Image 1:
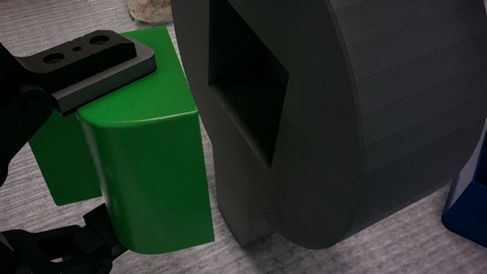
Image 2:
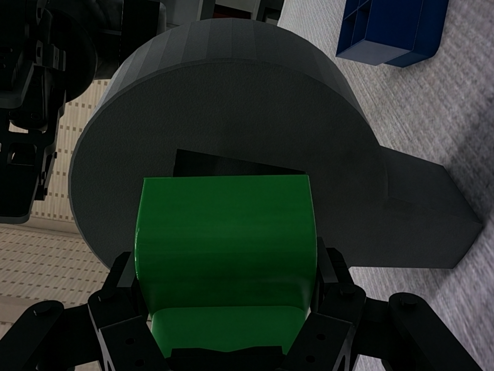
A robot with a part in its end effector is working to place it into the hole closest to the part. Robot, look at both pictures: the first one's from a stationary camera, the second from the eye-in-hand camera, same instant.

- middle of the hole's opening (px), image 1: [240, 80]
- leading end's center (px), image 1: [189, 131]
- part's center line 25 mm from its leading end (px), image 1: [126, 144]
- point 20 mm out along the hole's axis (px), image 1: [200, 94]
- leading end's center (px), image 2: [228, 225]
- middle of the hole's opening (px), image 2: [229, 211]
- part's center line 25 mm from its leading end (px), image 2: [228, 276]
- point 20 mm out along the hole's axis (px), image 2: [229, 237]
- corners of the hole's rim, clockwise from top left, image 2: [176, 148], [307, 171], [273, 263], [160, 246]
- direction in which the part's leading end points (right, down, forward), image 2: [-0.02, -0.75, 0.66]
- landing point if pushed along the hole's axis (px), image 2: [229, 179]
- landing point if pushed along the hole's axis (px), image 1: [264, 103]
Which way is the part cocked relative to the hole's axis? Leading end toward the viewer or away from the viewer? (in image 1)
toward
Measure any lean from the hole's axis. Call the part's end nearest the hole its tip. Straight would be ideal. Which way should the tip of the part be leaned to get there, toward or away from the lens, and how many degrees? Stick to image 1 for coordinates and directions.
Away from the lens, 10°
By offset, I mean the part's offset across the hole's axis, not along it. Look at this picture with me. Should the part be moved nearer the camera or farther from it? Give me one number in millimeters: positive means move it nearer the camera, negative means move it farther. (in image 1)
-16 mm
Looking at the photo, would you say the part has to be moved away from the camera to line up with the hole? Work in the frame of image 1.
Yes
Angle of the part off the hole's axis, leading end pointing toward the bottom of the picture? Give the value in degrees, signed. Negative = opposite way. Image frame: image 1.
8
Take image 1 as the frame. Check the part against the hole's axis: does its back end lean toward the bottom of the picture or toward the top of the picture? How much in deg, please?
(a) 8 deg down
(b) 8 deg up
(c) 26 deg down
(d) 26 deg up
b
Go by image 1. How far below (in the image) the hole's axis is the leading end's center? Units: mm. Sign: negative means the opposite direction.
13
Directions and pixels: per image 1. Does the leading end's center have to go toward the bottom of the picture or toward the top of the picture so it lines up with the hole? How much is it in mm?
13 mm up
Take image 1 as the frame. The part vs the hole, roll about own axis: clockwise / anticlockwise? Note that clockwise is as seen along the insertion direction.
anticlockwise
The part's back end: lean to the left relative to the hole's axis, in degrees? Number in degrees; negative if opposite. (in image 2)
0
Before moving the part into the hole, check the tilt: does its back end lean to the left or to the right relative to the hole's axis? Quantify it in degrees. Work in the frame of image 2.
0 deg
